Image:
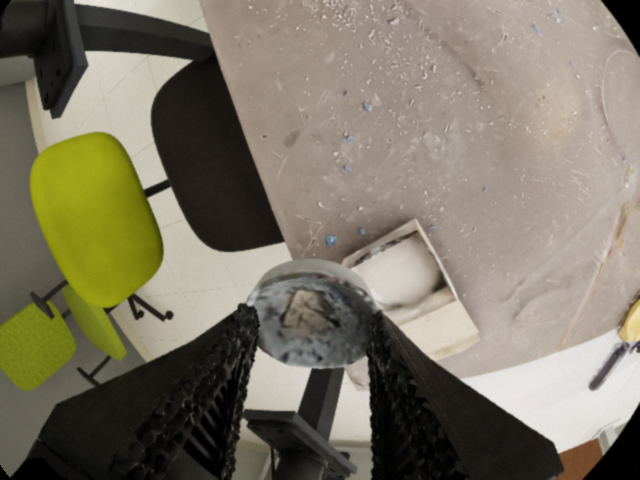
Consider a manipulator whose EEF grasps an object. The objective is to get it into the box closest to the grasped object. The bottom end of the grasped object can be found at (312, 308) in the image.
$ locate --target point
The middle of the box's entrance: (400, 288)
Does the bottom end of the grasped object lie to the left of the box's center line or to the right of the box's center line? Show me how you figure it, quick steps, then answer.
Leading end at (312, 308), box at (400, 288)
Gap along the axis ≈ 45.2 mm
Pushed straight in, it lands at (333, 255)
Its miss has a component of 71.7 px to the left
Scale that way ≈ 1.8 px/mm
Offset = 71.7 / 1.8 = 39.8 mm
Answer: Left

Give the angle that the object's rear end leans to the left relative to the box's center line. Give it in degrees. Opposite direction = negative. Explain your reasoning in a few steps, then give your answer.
Leading end at (312, 308)
10 mm back along its center line: (311, 325)
If it were straight, that would be at (306, 324)
The difference has a component of 5.0 px to the right
At about 2.6 px/mm, that's 5.0 / 2.6 = 1.9 mm
Its rear end leans asin(1.9 / 10) = 11° that way, so its leading end points to the left
Answer: -11

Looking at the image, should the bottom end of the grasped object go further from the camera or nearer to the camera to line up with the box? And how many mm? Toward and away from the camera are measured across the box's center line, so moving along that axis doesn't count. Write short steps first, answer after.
Leading end at (312, 308), box at (400, 288)
Gap along the axis ≈ 45.2 mm
Pushed straight in, it lands at (333, 255)
Its miss has a component of 24.7 px nearer to the camera
Scale that way ≈ 1.52 px/mm
Offset = 24.7 / 1.52 = 16.2 mm
Answer: 16.2 mm further
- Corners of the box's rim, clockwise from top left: (339, 274), (418, 232), (456, 301), (385, 332)
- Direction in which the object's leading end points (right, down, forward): [0.04, -0.44, 0.90]
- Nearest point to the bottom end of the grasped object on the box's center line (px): (401, 348)
